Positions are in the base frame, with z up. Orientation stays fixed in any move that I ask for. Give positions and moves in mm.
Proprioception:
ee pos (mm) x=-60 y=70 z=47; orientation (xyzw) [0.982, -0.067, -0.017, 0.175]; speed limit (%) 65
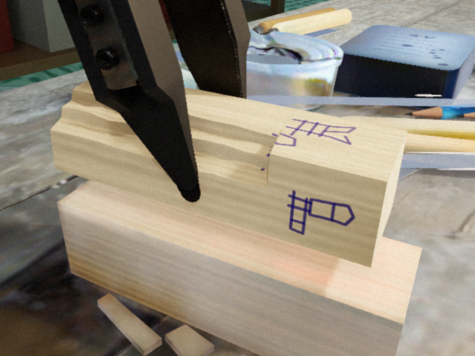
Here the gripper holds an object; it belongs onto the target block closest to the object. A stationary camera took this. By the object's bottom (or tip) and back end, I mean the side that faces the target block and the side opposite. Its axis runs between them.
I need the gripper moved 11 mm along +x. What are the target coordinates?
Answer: x=-49 y=70 z=47
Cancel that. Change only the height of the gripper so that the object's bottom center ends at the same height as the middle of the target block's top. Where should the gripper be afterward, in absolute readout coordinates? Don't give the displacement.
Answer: x=-60 y=70 z=37
